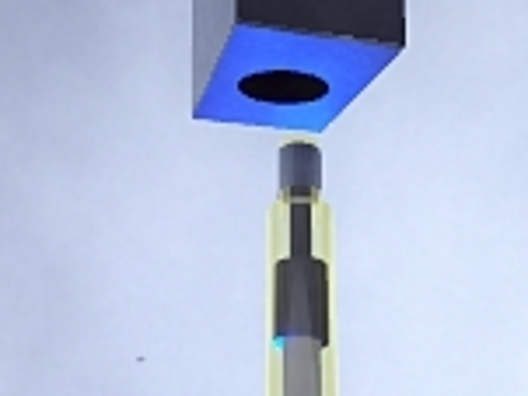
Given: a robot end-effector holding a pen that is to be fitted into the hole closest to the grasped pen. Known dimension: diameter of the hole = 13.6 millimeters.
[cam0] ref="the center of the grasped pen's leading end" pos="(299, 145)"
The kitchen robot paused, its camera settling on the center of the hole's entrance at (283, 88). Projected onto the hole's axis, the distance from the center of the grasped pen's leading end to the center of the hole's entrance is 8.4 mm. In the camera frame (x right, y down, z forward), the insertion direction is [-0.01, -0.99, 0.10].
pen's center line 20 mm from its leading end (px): (300, 268)
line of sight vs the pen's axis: 58°
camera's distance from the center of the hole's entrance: 12.6 cm
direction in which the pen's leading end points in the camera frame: [-0.05, -0.93, 0.36]
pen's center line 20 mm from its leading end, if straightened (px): (300, 278)
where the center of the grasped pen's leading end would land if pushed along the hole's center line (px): (299, 90)
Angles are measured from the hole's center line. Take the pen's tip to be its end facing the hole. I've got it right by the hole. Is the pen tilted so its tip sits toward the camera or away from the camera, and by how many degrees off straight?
Tip away from the camera, 15°
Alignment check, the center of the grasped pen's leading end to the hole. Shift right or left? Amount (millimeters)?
2.3 mm left
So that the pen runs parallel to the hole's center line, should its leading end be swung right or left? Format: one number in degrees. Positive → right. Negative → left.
0
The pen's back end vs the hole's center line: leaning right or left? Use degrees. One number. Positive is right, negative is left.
0
